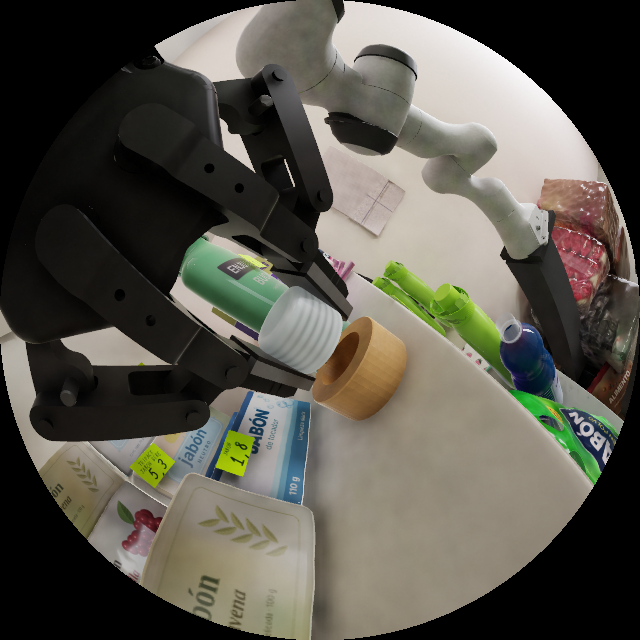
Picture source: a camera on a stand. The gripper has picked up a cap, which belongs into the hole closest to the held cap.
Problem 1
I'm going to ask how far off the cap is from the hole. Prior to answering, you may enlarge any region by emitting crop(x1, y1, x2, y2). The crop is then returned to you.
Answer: crop(260, 270, 450, 460)
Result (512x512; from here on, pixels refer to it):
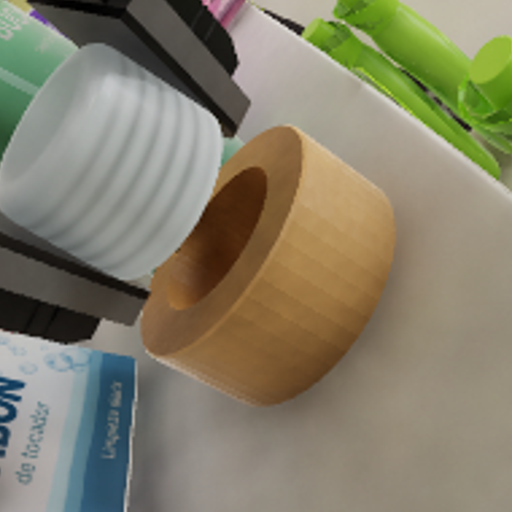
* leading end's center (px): (157,192)
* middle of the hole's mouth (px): (214,236)
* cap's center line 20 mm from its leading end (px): (53,130)
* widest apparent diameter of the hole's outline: 165 px
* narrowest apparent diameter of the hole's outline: 56 px
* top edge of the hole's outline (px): (258,166)
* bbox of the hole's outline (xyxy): [167, 166, 267, 309]
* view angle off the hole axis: 70 degrees
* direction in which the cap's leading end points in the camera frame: [0.77, 0.50, 0.41]
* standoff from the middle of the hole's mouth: 17.0 mm
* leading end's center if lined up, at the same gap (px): (140,189)
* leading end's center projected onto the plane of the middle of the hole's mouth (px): (241,245)
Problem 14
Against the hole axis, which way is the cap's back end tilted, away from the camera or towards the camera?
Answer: towards
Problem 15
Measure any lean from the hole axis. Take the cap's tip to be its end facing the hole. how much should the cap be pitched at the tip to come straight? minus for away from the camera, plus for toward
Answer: +14°
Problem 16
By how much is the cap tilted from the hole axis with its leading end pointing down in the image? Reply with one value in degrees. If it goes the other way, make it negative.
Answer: -2
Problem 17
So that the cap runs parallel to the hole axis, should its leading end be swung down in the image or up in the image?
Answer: down
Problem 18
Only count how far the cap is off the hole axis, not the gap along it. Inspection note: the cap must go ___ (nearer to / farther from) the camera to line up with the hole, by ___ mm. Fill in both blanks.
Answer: Farther from, 13.7 mm
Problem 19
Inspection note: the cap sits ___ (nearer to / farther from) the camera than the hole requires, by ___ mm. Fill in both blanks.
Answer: Nearer to, 13.7 mm
